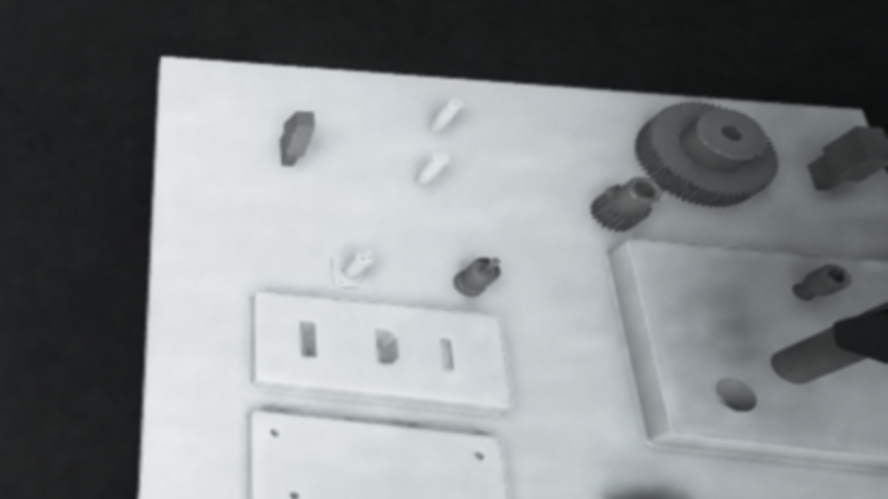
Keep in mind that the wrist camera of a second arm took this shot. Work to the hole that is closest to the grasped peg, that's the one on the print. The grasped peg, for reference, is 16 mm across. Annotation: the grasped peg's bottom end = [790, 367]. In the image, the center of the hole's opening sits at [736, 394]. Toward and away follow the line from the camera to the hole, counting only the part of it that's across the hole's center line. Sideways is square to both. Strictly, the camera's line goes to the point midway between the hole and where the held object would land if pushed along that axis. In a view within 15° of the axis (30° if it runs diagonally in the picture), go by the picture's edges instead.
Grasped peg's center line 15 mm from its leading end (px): [828, 351]
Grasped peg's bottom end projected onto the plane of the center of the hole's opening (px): [736, 390]
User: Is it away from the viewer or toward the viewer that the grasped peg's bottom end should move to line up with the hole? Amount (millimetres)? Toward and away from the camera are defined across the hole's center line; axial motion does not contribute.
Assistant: Toward, 2 mm
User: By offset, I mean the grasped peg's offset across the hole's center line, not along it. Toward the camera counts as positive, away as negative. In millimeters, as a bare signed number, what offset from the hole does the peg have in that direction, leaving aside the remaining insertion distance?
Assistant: -2
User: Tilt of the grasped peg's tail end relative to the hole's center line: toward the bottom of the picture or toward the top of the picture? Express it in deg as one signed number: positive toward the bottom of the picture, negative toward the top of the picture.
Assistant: -1
